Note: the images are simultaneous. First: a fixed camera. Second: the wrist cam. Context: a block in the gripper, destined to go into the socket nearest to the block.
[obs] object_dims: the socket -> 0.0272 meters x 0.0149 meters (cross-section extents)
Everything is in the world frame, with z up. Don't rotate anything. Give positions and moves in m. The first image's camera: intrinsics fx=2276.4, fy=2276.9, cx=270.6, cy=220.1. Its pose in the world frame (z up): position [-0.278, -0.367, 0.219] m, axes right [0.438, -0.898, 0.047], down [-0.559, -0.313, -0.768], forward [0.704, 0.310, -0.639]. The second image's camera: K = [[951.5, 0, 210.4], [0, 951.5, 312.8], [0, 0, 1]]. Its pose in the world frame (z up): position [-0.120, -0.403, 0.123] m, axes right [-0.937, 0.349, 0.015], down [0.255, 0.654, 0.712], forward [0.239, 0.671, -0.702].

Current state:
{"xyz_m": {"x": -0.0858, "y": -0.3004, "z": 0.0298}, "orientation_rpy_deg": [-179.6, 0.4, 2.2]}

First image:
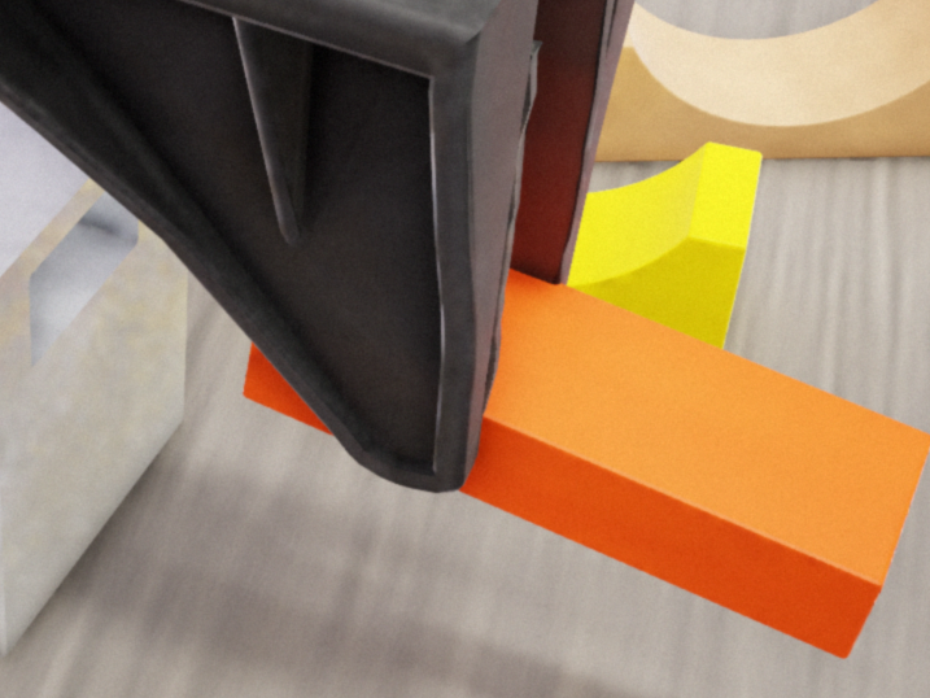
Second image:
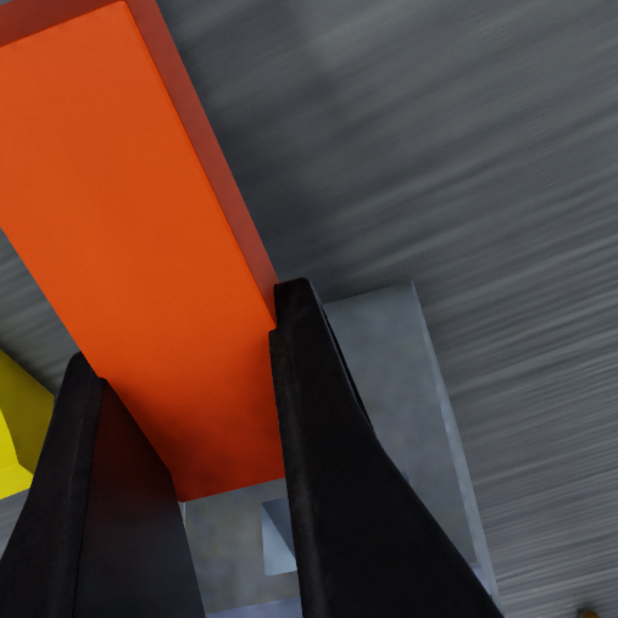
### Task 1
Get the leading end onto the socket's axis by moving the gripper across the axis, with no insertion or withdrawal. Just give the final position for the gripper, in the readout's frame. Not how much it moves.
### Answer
{"x": -0.0920, "y": -0.3004, "z": 0.0294}

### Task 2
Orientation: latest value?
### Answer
[-179.6, 0.4, 2.2]
